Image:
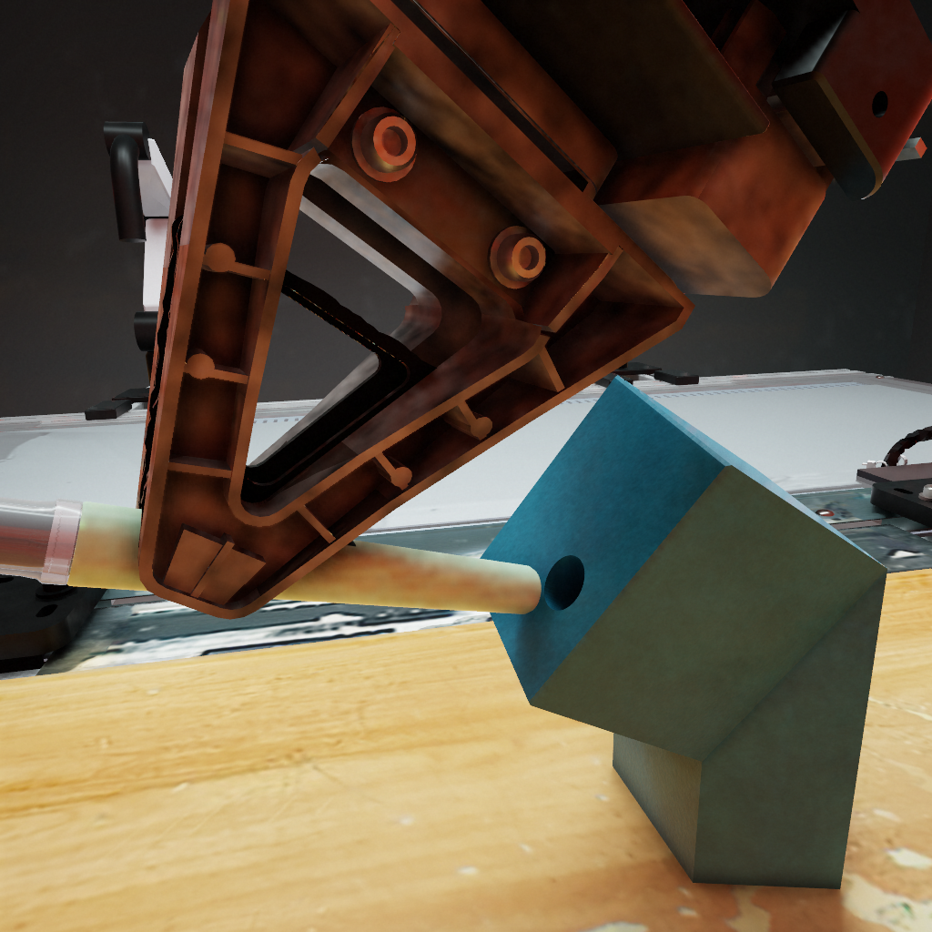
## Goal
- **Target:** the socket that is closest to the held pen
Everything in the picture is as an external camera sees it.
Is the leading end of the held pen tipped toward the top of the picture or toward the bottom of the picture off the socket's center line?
Up
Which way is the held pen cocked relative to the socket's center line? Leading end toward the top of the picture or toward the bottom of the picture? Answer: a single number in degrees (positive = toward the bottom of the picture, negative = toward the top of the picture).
-14
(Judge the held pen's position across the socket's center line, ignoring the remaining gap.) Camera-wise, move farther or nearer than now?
Nearer
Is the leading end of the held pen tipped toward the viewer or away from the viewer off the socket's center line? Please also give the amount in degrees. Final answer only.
2° away
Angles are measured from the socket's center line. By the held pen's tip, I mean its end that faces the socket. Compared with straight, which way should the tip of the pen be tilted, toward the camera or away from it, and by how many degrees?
Toward the camera, 2°
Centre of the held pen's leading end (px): (528, 590)
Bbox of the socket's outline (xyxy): [544, 555, 584, 610]
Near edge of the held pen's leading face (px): (542, 596)
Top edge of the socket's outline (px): (574, 555)
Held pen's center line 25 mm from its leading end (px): (416, 578)
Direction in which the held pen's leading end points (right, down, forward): [0.84, 0.18, 0.51]
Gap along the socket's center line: 2.1 mm
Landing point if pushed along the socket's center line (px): (536, 593)
